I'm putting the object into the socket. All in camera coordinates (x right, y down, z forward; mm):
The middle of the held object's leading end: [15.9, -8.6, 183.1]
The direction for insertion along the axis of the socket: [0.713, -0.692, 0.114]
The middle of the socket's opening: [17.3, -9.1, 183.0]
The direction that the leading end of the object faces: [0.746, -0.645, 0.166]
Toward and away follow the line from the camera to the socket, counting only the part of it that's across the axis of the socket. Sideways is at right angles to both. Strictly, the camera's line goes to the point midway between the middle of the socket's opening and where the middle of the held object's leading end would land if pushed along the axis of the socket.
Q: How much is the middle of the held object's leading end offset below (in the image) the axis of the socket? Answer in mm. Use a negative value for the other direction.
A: -0.6
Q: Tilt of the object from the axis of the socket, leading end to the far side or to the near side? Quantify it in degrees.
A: 3 degrees to the far side
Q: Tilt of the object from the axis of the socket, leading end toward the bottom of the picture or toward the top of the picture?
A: down
